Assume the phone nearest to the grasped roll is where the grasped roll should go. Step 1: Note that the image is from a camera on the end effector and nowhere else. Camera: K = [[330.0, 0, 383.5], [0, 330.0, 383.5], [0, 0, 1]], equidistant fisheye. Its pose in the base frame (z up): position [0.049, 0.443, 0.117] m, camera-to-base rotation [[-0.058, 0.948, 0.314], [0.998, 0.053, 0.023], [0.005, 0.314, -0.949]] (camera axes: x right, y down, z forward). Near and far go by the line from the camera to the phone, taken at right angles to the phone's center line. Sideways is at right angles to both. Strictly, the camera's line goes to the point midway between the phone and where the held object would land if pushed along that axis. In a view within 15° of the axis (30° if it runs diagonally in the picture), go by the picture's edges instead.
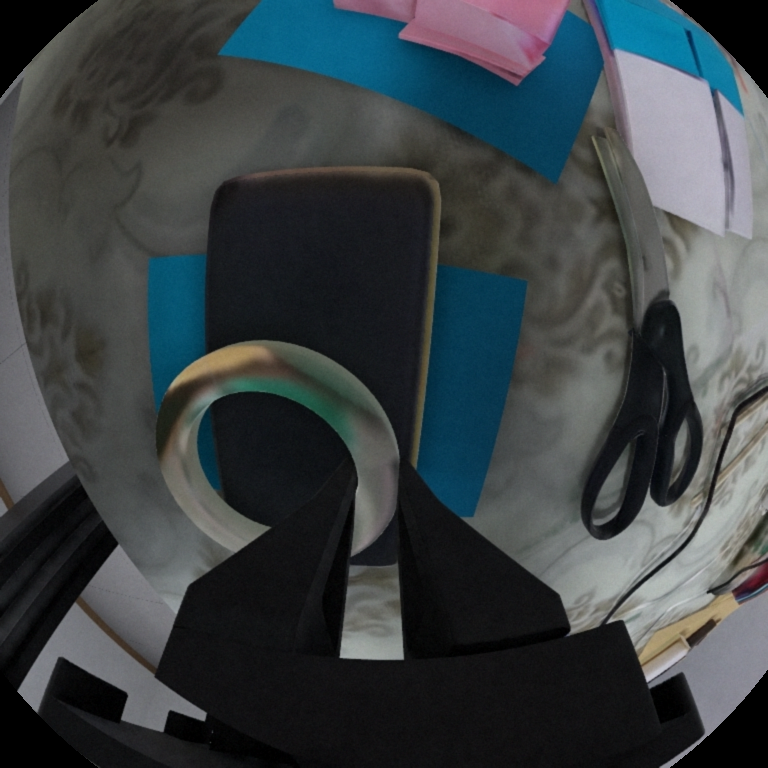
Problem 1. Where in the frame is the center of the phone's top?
[305, 407]

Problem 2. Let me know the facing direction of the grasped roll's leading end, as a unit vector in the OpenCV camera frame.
[-0.01, -0.30, 0.95]

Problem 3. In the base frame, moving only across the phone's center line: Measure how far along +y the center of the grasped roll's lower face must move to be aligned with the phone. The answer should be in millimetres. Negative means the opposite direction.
+12.0

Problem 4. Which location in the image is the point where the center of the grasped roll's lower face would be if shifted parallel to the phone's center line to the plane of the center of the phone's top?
[277, 457]

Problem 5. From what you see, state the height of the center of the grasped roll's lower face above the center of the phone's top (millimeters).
6.2 mm

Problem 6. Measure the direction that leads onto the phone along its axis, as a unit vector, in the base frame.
[0.00, 0.00, -1.00]

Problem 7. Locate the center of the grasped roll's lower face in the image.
[273, 465]

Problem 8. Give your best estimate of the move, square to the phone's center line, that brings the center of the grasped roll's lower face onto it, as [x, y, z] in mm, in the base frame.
[-21.6, 12.0, 0.0]

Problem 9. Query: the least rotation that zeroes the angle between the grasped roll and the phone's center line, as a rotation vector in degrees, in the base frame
[0, 1, 0]

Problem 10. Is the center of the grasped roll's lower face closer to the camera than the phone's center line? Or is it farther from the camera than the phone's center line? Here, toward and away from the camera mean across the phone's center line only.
farther

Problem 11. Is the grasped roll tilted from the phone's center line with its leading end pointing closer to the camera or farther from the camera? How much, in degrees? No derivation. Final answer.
farther, 1°

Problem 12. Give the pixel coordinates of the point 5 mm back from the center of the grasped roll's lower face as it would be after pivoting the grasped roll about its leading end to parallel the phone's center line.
[269, 472]
